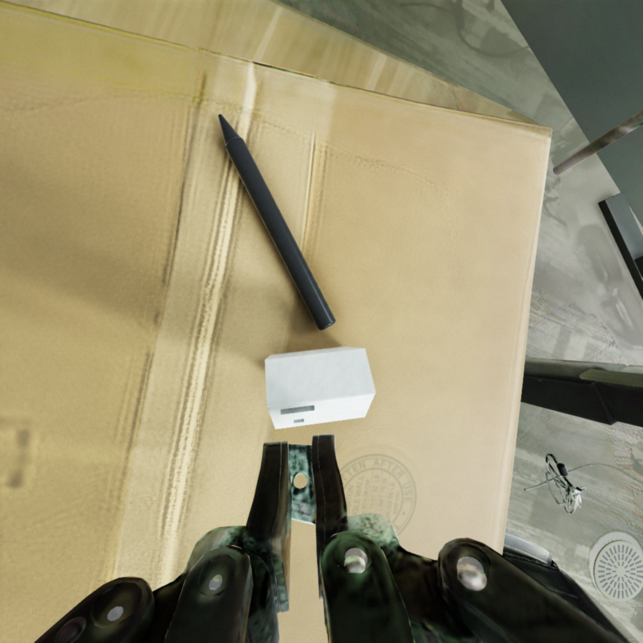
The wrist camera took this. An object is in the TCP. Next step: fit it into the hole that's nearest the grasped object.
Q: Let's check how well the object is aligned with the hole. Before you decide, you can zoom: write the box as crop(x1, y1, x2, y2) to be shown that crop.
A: crop(210, 350, 420, 560)
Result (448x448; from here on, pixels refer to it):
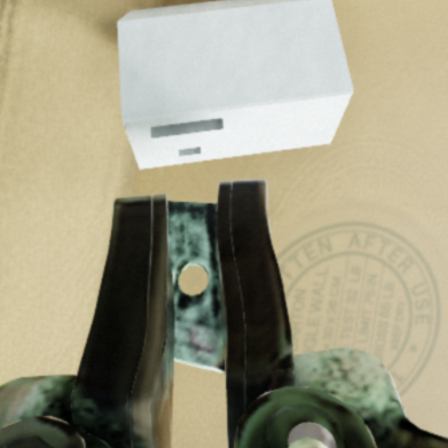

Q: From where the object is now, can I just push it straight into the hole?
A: Not yet. Tilt the object's tail end 4 degrees right and 5 degrees to the far side, pivoting on its leading end. Move the object 1.8 mm to the near side. Then slide it straight in.

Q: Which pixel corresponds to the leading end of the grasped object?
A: x=191, y=200

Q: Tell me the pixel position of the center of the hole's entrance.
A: x=186, y=128

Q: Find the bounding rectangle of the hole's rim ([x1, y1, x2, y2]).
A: [148, 117, 223, 138]

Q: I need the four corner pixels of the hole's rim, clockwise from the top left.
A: x=148, y=127, x=223, y=117, x=223, y=129, x=151, y=138

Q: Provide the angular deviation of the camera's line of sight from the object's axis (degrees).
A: 72 degrees

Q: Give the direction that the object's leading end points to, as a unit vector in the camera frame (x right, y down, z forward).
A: [-0.08, -0.78, 0.62]

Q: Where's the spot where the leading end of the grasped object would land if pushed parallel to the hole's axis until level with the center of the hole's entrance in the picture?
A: x=184, y=132

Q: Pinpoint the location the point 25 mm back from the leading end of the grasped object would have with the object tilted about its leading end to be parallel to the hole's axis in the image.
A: x=208, y=372

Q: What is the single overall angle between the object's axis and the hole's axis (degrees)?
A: 6 degrees
